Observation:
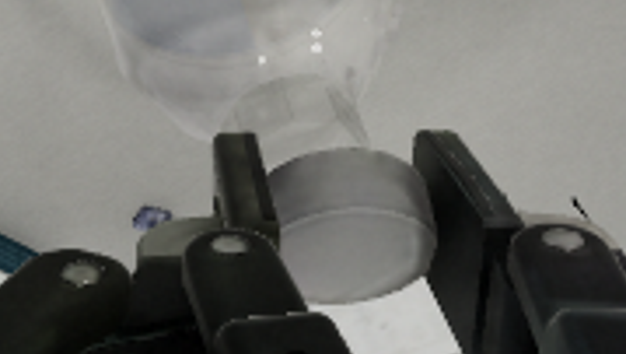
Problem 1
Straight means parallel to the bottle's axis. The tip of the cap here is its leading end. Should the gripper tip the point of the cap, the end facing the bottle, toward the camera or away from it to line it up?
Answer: Away from it
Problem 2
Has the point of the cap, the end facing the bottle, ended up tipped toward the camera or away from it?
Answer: Toward the camera
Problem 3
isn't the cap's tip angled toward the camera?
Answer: yes
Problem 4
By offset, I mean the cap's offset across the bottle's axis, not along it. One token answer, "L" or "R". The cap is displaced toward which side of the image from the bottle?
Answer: R
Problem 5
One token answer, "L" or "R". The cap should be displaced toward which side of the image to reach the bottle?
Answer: L
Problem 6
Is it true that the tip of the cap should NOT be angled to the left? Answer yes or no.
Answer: no
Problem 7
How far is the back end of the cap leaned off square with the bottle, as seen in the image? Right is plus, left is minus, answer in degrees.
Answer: -8.3°
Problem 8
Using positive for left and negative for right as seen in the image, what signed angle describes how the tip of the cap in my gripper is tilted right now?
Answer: -8.3°
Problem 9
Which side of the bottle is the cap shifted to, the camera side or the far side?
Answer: The far side, 2.5 mm.
